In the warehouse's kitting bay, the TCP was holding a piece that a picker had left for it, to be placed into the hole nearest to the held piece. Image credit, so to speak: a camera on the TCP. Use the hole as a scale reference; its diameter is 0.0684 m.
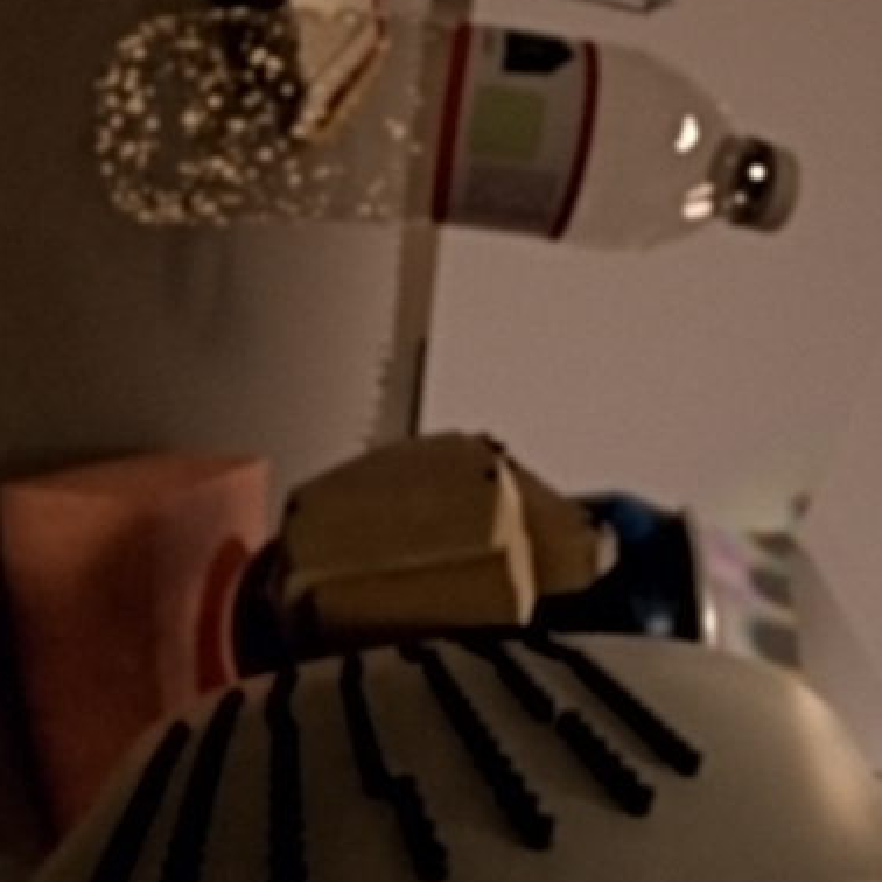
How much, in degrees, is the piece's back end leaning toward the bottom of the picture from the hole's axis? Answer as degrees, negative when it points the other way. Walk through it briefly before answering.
Leading end at (277, 637)
50 mm back along its center line: (428, 633)
If it were straight, that would be at (440, 649)
The difference has a component of 14.0 px toward the top of the picture
At about 3.47 px/mm, that's 14.0 / 3.47 = 4.0 mm
Its back end leans asin(4.0 / 50) = 5° that way, so its leading end points toward the bottom of the picture
Answer: -5
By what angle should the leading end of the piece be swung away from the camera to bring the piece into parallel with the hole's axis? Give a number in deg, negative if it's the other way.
-24
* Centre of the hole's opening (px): (230, 638)
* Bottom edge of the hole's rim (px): (225, 741)
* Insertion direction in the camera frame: [-0.99, -0.08, -0.15]
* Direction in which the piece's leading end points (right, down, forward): [-0.97, 0.12, 0.23]
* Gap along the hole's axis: 18.6 mm
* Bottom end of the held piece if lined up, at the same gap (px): (284, 644)
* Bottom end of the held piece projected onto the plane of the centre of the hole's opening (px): (219, 630)
